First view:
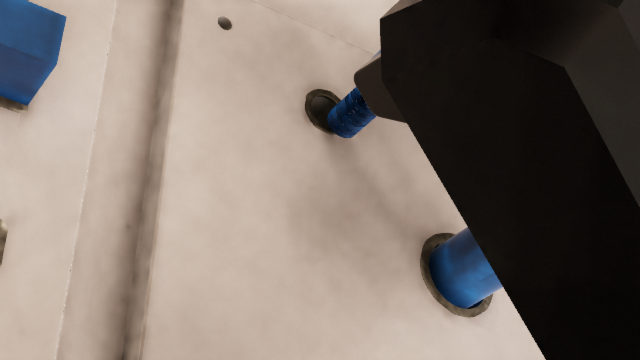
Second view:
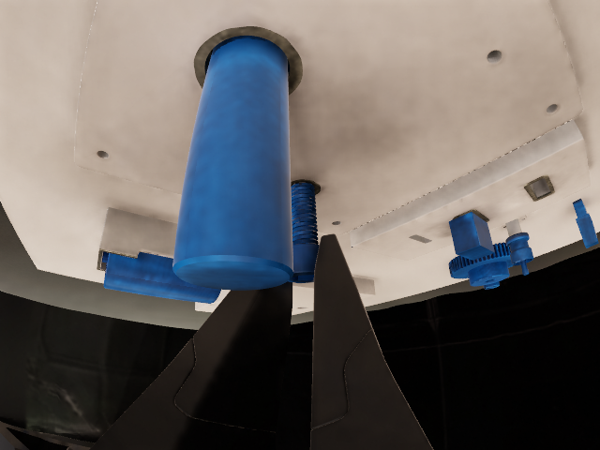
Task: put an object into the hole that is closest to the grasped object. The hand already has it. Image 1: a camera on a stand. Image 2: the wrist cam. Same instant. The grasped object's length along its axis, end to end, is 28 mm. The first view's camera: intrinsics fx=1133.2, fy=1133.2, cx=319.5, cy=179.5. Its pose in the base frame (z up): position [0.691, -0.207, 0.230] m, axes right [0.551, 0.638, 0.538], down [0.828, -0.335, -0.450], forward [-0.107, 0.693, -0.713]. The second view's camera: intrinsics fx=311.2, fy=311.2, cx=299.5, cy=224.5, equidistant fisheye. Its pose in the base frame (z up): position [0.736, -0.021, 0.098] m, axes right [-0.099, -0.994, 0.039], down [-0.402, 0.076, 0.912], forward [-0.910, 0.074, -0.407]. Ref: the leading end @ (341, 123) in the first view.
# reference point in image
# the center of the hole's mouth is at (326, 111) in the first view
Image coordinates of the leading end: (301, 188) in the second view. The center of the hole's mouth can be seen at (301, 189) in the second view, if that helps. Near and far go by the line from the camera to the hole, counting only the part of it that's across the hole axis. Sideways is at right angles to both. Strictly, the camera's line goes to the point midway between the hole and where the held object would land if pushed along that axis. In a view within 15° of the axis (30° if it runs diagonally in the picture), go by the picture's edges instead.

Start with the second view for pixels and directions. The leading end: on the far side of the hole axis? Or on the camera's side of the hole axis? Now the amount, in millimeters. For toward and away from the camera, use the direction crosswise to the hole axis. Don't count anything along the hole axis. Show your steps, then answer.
The second view: leading end at (301, 188), hole at (301, 189)
The first view: leading end at (341, 123), hole at (326, 111)
Let g be the gap along the axis, d the offset away from the second view's camera, and s the offset to the right in the second view
s ≈ 0.1 mm
In the second view it looks -0.4 mm out along the axis: 0.86 g + 0.51 d = -0.4
In the first view it looks 4.4 mm across the axis (down is positive): -0.96 d - 0.28 s = 4.4
Solving: g = 2.3 mm, d = -4.6 mm
Answer: 4.6 mm to the camera's side
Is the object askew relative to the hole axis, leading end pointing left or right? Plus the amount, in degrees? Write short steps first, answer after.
Leading end at (301, 188)
20 mm back along its center line: (304, 250)
If it were straight, that would be at (304, 250)
The difference has a component of 0.2 px left
At about 3.56 px/mm, that's 0.2 / 3.56 = 0.1 mm
Its rear end leans asin(0.1 / 20) = 0° that way
Answer: 0 deg
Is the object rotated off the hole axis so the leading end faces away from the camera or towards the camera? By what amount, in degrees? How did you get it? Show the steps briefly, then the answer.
If it were straight, the object would be seen about 59° from end-on
It's seen about 60° from end-on
Its rear end leans 60 - 59 = 1° away from the camera, so its leading end points towards the camera
Answer: 1 deg towards
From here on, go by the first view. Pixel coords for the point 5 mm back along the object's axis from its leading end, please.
(353, 112)
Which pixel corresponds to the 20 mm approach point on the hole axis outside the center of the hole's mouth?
(375, 67)
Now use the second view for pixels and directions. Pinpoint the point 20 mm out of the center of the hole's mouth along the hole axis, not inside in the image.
(303, 248)
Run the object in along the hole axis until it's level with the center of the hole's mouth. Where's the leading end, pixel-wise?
(301, 182)
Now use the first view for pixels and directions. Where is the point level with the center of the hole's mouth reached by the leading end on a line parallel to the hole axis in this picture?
(336, 128)
